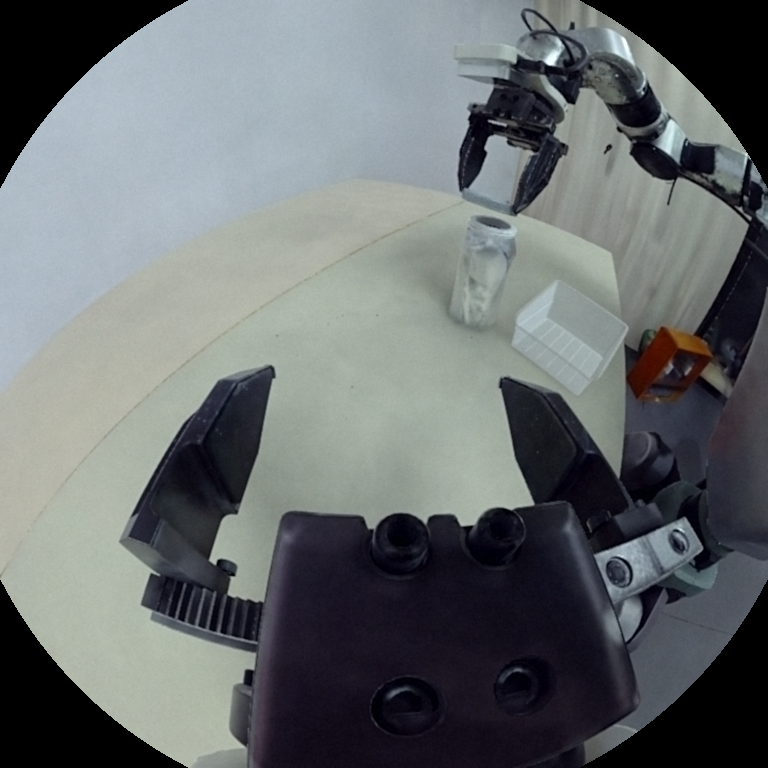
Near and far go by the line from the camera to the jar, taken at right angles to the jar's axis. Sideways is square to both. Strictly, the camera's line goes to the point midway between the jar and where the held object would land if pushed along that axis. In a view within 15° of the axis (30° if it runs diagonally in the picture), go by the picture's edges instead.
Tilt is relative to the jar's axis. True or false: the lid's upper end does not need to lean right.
true
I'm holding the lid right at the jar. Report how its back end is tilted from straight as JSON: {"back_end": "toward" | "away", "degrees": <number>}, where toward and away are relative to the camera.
{"back_end": "away", "degrees": 8}
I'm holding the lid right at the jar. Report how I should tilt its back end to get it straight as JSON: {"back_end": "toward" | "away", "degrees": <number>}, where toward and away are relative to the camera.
{"back_end": "toward", "degrees": 8}
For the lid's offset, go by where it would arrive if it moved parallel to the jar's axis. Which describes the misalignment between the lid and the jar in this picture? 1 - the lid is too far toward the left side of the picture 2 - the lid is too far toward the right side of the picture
1
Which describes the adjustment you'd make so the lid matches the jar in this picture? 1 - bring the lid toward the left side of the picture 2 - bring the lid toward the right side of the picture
2
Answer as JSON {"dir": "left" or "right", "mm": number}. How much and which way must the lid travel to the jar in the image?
{"dir": "right", "mm": 6}
